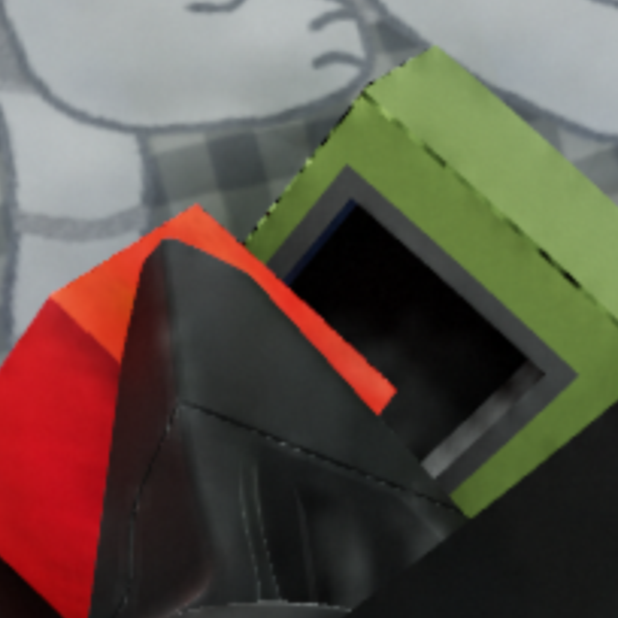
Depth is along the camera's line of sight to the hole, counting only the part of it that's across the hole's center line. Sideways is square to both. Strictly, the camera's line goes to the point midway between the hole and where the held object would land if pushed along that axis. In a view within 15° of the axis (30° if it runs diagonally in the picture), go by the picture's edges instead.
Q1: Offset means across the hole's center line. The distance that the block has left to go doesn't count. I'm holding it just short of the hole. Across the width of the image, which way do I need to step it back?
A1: To the right.
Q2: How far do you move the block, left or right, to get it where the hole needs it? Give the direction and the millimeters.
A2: 13 mm right
